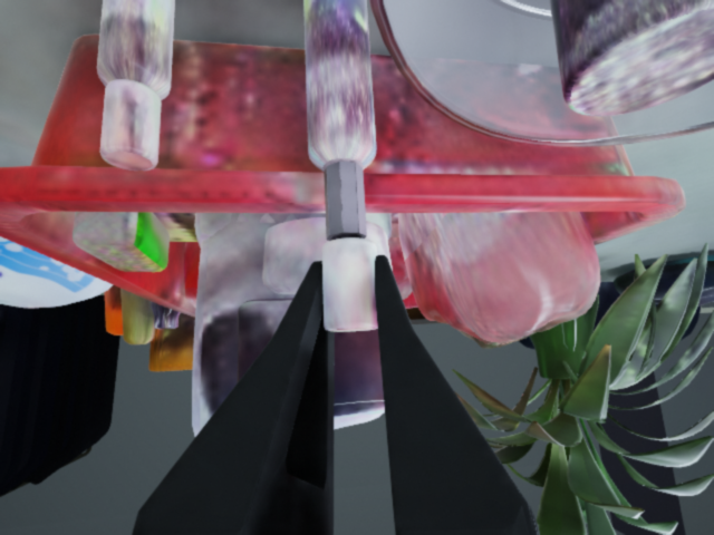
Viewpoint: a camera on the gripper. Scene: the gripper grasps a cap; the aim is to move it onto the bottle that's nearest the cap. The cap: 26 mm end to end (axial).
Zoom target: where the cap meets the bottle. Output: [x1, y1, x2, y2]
[250, 190, 430, 370]
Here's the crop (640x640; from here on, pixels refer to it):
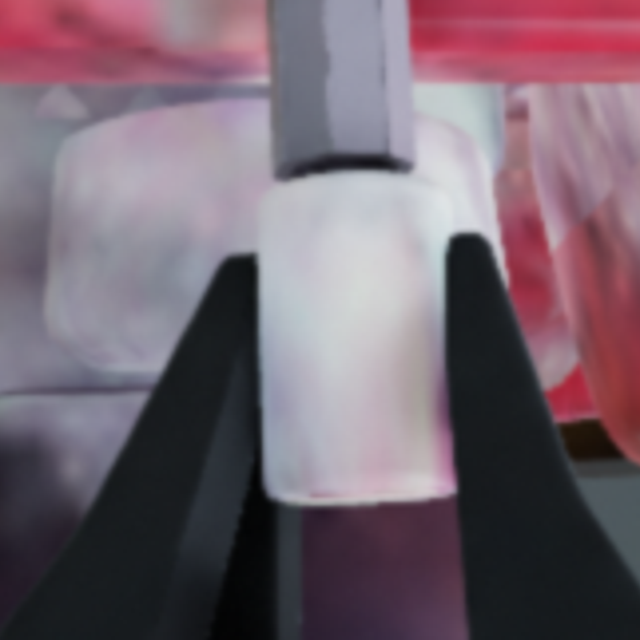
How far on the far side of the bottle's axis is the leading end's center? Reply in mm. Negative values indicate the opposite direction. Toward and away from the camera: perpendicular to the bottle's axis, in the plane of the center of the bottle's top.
-2
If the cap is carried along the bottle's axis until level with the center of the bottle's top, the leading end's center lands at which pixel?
[352, 166]
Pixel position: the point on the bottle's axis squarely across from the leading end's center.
[345, 200]
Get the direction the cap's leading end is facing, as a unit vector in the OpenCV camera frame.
[-0.04, -0.97, 0.22]
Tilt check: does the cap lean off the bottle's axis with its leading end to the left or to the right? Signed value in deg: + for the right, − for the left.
0
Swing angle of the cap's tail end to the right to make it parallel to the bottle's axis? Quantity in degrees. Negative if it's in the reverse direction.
0
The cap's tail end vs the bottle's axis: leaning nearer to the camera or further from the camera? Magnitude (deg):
Nearer, 2°
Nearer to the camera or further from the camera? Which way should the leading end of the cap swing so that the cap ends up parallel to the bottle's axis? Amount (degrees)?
Nearer, 2°
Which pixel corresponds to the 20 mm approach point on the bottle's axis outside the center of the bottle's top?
[355, 397]
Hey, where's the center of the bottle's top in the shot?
[344, 172]
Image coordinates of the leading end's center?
[354, 195]
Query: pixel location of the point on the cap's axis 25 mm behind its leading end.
[365, 485]
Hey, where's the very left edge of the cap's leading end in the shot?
[256, 199]
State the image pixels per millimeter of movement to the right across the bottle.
11.4
